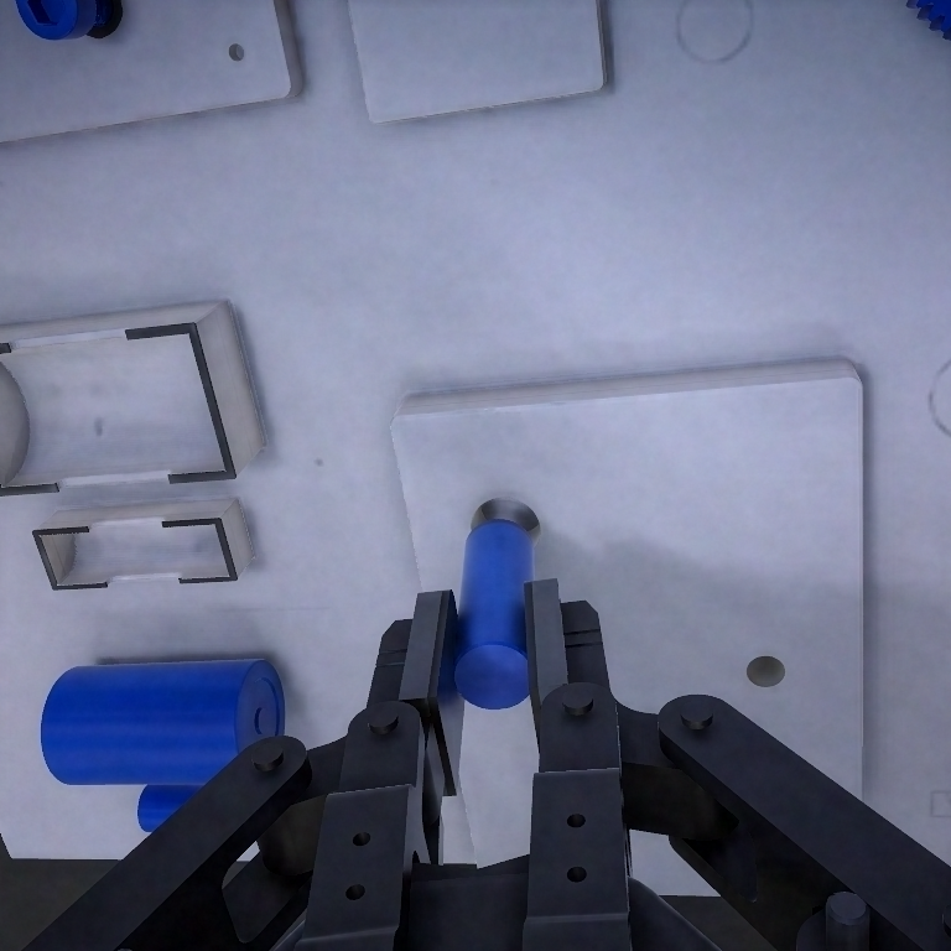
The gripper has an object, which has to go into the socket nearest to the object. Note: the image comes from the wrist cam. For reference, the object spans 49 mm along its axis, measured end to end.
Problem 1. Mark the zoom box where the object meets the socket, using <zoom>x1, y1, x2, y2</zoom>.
<zoom>340, 470, 620, 750</zoom>
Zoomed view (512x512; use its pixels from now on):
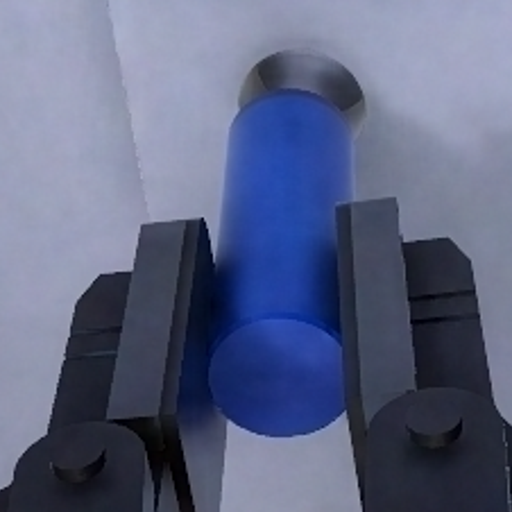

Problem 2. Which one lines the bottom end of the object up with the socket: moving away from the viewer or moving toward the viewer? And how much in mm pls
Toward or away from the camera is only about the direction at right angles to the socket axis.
0.2 mm toward

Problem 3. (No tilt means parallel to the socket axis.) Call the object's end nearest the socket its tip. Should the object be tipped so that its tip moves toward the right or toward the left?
Its tip should move toward the right.

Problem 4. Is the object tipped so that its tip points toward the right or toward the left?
Its tip points toward the left.
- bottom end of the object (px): (290, 142)
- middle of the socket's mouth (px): (301, 107)
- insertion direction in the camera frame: [0.17, -0.42, 0.89]
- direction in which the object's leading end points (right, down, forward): [0.04, -0.43, 0.90]
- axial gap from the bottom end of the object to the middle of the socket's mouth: 9.3 mm
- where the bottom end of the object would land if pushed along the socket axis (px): (300, 108)
